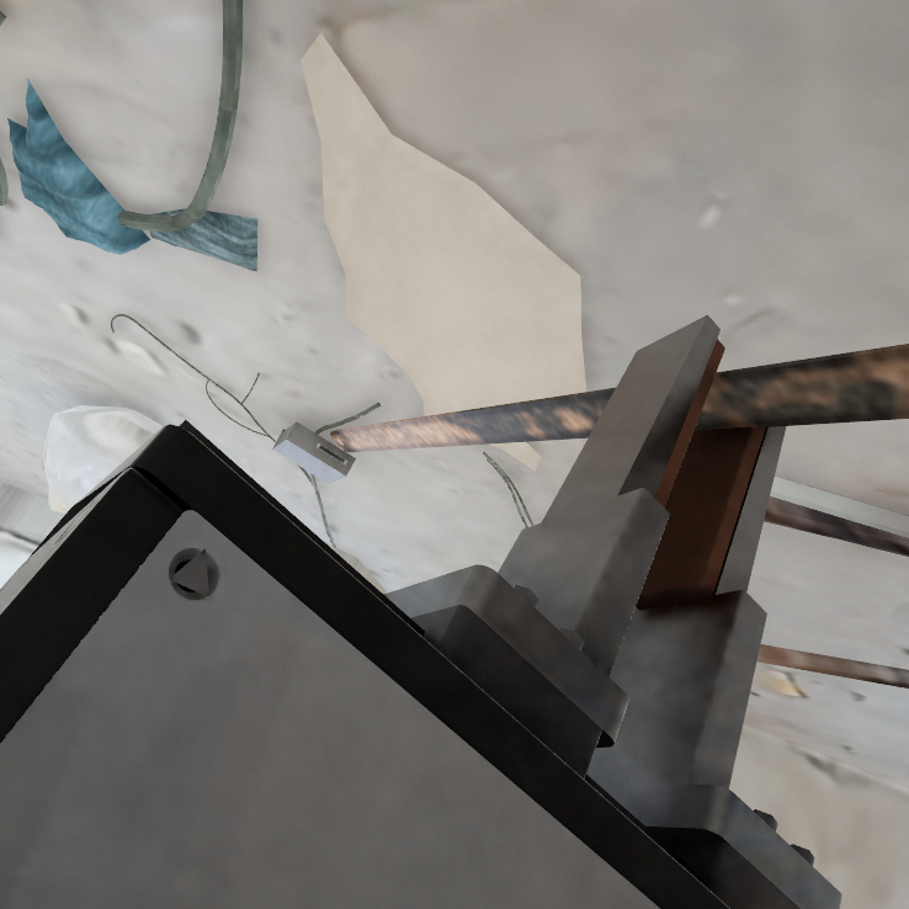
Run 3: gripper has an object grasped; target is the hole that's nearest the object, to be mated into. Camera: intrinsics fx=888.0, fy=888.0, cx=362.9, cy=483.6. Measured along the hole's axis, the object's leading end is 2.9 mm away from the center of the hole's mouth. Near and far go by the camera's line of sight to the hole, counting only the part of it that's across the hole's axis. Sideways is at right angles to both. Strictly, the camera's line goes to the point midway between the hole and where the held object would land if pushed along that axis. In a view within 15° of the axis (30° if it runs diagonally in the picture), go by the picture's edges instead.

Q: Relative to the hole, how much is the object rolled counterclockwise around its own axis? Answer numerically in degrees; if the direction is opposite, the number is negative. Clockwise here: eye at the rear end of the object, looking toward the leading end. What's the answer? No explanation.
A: -16

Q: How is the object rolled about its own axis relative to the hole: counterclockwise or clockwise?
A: clockwise

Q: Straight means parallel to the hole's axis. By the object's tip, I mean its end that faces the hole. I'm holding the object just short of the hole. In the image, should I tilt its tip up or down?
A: Down

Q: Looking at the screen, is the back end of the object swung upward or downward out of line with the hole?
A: downward

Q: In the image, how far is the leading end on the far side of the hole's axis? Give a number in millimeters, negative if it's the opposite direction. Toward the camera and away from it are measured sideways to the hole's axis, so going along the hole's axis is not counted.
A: 3

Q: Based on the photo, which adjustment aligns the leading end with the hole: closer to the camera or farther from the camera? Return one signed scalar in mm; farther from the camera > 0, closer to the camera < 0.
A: -3

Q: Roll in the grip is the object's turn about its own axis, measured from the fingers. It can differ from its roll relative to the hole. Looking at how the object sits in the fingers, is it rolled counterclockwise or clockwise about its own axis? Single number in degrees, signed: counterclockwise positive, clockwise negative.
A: -6
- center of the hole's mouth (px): (332, 454)
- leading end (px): (336, 441)
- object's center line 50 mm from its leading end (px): (373, 437)
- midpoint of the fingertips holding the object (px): (710, 382)
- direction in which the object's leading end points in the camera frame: [-0.31, -0.02, 0.95]
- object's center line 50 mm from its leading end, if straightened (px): (372, 421)
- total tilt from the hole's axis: 7 degrees
